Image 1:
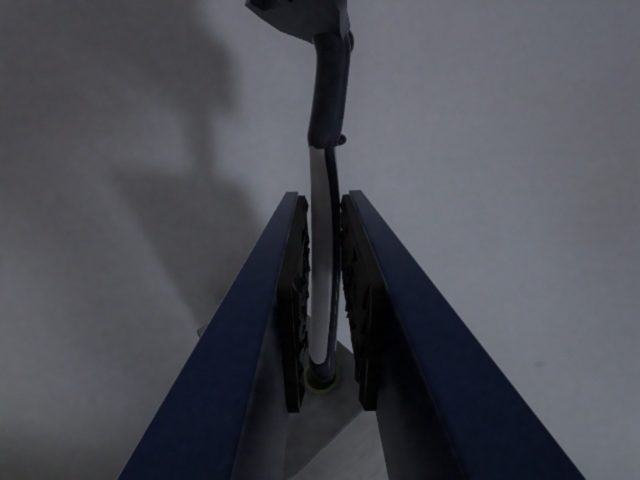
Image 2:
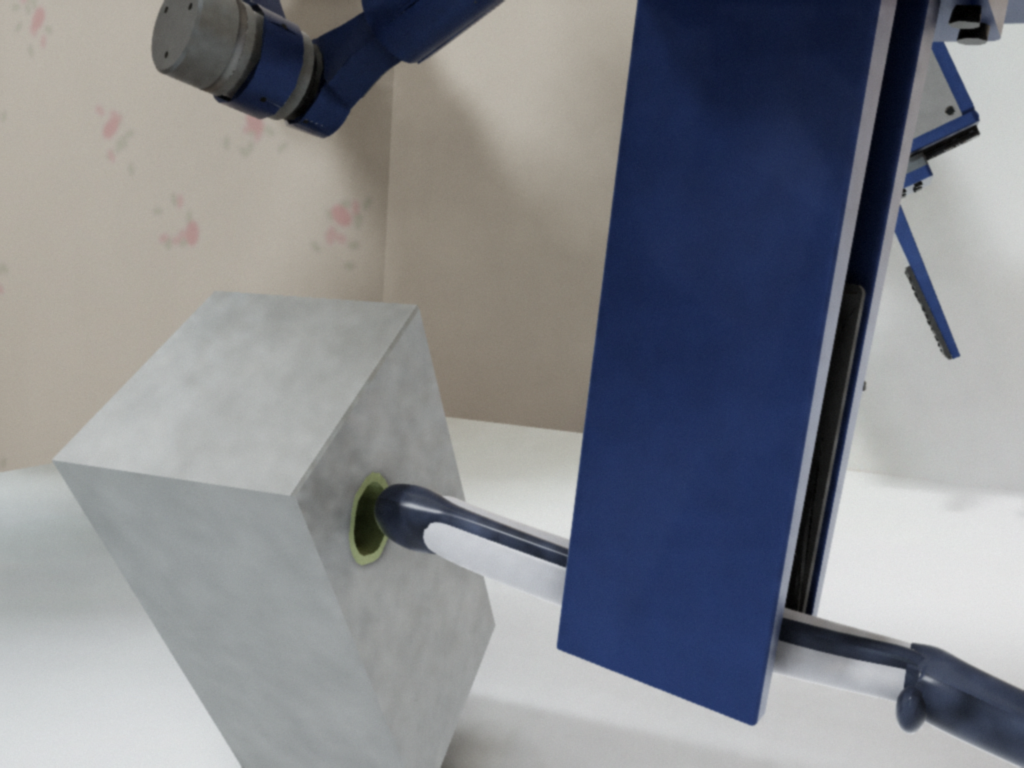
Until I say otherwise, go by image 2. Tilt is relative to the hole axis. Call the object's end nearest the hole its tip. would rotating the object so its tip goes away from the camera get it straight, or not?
no
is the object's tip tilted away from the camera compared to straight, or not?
yes
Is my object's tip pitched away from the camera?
Yes.
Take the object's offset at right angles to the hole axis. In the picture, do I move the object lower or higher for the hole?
Move it lower in the picture.
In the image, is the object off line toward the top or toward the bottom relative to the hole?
Toward the top
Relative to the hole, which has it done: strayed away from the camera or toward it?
toward
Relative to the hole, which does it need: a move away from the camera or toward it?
away
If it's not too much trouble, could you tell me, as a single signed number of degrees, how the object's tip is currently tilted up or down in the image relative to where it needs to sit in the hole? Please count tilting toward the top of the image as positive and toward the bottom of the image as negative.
+7°
